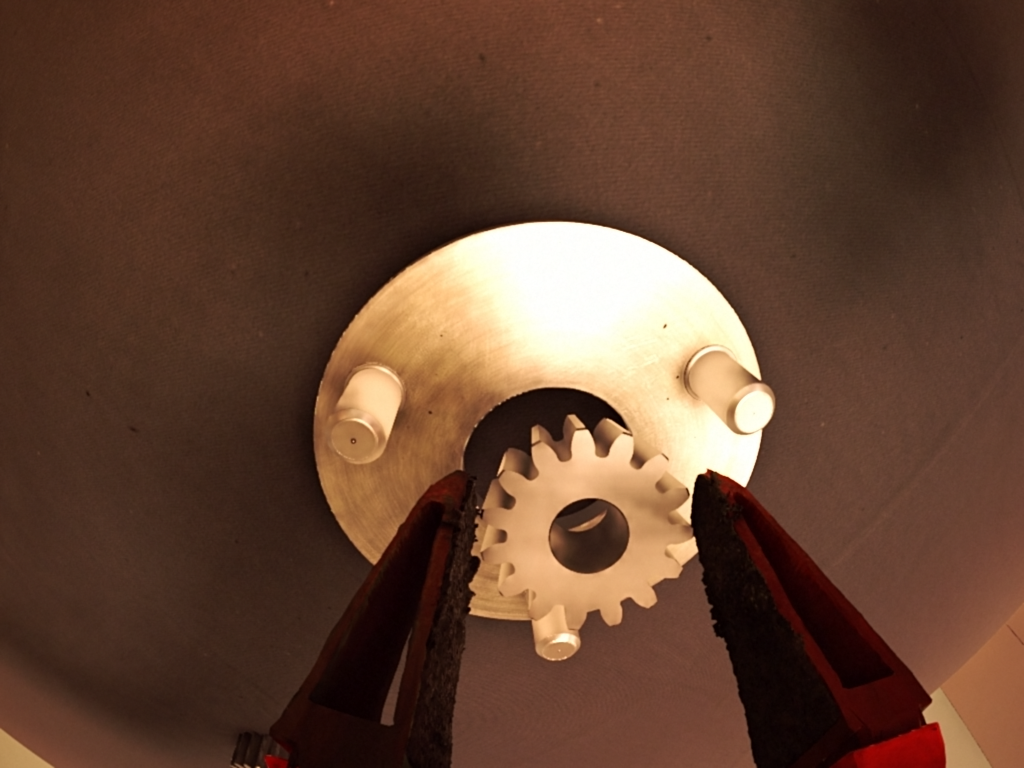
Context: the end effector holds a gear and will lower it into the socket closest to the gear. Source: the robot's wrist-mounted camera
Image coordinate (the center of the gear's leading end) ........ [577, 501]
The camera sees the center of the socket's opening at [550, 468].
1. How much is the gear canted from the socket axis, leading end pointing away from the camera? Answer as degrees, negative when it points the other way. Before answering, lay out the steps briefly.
Leading end at [577, 501]
20 mm back along its center line: [586, 528]
If it were straight, that would be at [594, 558]
The difference has a component of 26.0 px closer to the camera
At about 3.45 px/mm, that's 26.0 / 3.45 = 7.5 mm
Its tail end leans asin(7.5 / 20) = 22° that way, so its leading end points farther from the camera
Answer: 22
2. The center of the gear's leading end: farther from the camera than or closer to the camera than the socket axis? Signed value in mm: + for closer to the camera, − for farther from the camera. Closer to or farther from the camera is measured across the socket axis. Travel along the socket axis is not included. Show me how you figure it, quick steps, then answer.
Leading end at [577, 501], socket at [550, 468]
Gap along the axis ≈ 24.3 mm
Pushed straight in, it lands at [562, 450]
Its miss has a component of 14.2 px closer to the camera
Scale that way ≈ 2.91 px/mm
Offset = 14.2 / 2.91 = 4.9 mm
Answer: 4.9
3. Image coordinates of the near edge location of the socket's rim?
[528, 391]
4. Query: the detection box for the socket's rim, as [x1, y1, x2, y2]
[462, 388, 633, 533]
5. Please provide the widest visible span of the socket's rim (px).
174 px
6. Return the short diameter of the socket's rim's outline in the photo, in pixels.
143 px
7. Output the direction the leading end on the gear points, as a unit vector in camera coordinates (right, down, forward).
[0.04, -0.03, 1.00]
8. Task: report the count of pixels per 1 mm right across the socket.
3.5
